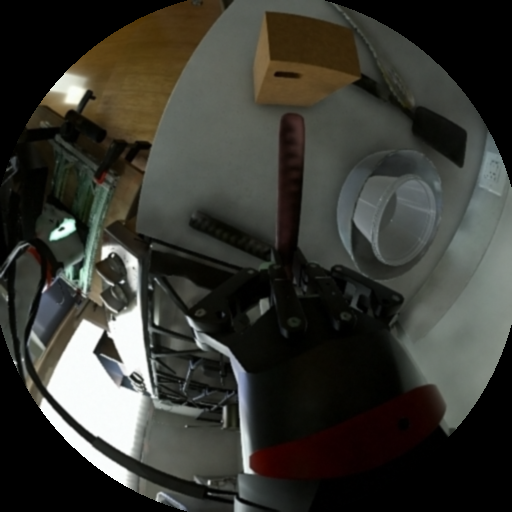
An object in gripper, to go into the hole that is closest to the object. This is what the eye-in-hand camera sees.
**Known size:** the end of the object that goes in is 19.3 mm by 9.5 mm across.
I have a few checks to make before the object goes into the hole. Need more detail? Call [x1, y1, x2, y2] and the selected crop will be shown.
[220, 30, 390, 200]
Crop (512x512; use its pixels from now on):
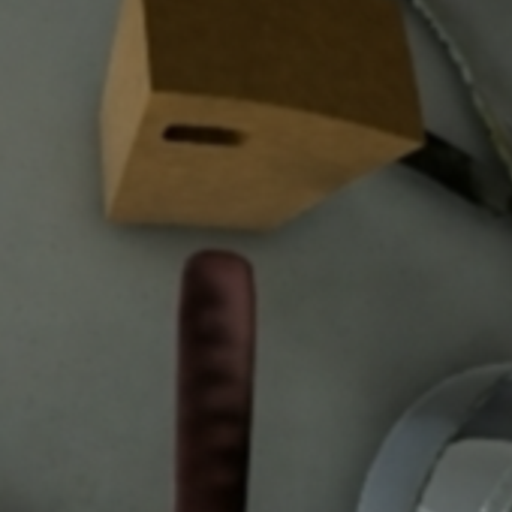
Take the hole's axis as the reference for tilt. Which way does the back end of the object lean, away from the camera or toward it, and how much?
Away from the camera, 4 degrees.
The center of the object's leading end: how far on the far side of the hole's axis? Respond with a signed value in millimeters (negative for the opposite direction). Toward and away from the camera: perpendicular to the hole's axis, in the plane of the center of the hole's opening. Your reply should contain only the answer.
+0.2
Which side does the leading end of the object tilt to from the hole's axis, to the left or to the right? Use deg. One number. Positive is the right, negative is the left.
+1
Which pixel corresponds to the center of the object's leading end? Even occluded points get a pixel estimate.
[215, 251]
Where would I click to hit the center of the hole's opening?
[206, 135]
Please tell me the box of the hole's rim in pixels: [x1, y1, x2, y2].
[162, 124, 251, 146]
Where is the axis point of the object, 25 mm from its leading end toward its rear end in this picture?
[216, 347]
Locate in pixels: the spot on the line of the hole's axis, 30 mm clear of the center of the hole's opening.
[213, 239]
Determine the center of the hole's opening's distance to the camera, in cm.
15.5 cm
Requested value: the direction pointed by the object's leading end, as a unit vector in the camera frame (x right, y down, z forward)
[-0.03, -0.82, -0.57]
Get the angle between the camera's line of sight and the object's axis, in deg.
80
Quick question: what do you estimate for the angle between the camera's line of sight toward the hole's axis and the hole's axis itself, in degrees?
64
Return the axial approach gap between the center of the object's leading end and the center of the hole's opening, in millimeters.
33.2
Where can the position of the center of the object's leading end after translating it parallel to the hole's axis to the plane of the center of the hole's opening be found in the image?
[208, 135]
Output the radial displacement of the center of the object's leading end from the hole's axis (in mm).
0.5
